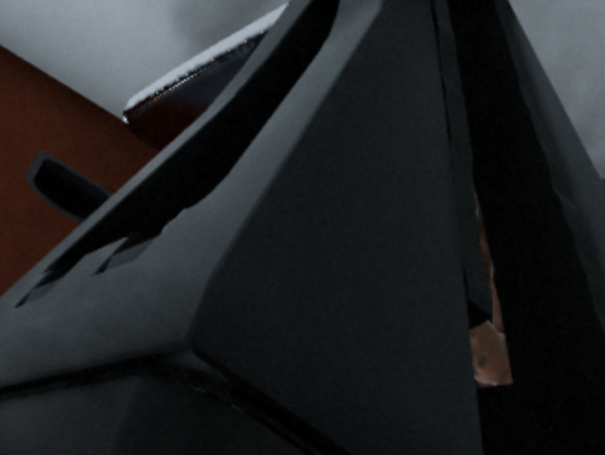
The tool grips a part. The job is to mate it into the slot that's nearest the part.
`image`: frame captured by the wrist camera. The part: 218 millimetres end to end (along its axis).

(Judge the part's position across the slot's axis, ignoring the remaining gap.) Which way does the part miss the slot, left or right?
right
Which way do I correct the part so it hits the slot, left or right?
left
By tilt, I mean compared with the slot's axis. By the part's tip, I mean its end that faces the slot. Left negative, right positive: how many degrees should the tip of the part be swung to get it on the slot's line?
5°
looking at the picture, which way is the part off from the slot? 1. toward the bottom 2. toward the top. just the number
2
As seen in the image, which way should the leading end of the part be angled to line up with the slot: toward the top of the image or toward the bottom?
bottom
